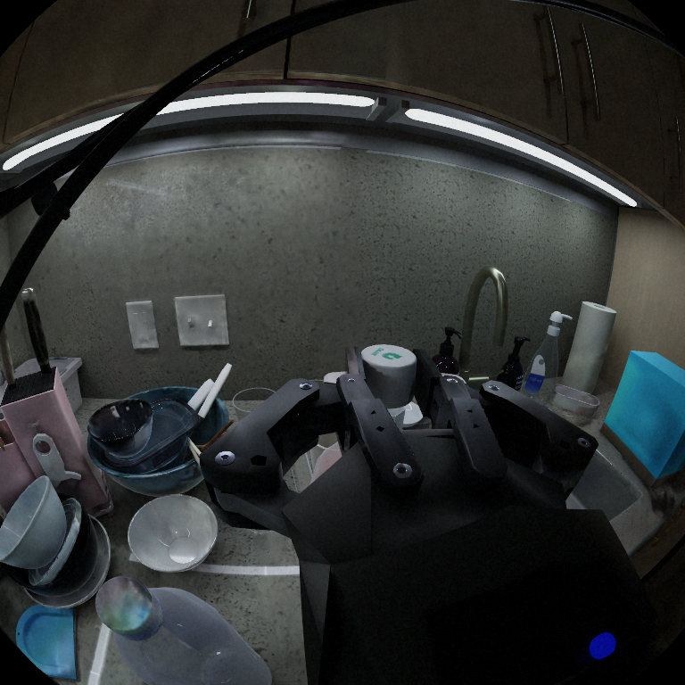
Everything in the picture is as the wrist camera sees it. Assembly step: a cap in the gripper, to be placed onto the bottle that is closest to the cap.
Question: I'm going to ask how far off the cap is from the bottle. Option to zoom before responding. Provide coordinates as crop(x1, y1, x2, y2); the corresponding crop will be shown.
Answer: crop(330, 330, 480, 480)
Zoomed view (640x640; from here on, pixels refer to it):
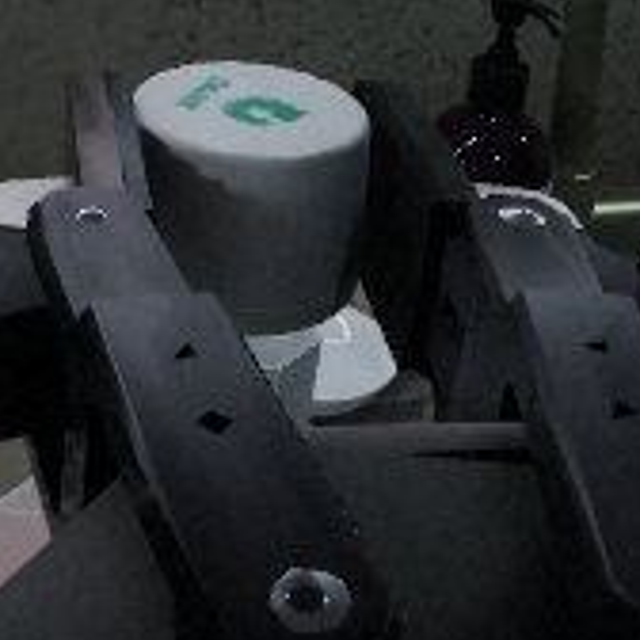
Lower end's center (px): (232, 268)
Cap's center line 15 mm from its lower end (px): (244, 165)
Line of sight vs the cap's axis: 59°
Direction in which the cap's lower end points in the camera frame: [-0.04, 0.92, 0.38]
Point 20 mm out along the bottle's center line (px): (244, 196)
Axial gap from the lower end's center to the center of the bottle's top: 15.6 mm

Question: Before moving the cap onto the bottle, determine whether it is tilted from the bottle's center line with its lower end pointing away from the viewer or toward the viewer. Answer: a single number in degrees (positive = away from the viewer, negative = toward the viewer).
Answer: 1

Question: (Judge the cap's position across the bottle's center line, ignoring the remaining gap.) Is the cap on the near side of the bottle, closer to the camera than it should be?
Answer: Yes

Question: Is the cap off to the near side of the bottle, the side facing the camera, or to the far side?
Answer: near
